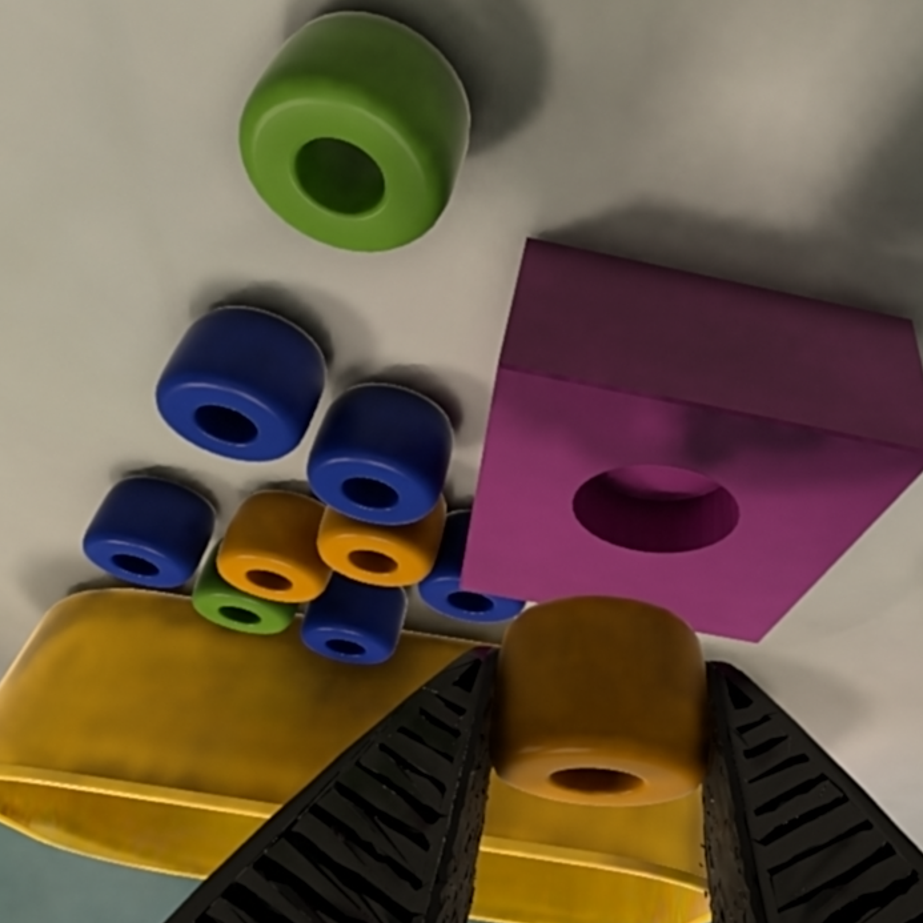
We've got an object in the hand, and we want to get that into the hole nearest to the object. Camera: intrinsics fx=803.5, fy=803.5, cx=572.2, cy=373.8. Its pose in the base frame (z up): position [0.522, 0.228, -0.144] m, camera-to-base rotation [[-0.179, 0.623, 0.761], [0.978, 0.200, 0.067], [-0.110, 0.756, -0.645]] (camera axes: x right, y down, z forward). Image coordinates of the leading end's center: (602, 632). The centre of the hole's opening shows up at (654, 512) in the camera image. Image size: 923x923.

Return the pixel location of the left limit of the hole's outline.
(571, 505)

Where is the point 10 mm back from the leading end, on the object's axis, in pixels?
(599, 706)

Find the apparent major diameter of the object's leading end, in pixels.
191

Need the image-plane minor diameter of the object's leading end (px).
79

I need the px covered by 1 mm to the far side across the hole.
3.0

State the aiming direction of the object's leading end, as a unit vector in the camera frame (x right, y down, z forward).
[0.06, -0.75, 0.65]

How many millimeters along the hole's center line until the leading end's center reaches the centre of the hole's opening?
28.2 mm

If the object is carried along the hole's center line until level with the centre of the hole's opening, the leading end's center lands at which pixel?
(617, 464)

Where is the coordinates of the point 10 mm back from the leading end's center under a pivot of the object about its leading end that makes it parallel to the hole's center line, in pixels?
(596, 706)

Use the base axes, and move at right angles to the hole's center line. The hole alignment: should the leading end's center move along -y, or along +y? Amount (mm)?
9.4 mm +y

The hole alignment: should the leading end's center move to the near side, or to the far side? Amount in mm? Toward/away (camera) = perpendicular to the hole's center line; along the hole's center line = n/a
13.8 mm to the far side

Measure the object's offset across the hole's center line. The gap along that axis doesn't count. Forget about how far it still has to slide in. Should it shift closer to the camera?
No

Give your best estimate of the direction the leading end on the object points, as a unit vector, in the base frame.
[0.02, -0.05, -1.00]

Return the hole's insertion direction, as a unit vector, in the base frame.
[0.00, 0.00, -1.00]

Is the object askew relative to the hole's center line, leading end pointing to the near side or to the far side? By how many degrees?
0.4° to the far side

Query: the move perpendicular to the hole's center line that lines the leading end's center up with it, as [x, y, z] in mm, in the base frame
[12.1, 9.4, 0.0]

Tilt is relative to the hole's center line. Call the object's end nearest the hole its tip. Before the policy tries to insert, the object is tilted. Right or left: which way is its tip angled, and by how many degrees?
Left, 2.7 degrees

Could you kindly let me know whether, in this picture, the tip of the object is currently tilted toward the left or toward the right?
The tip is tilted toward the left.
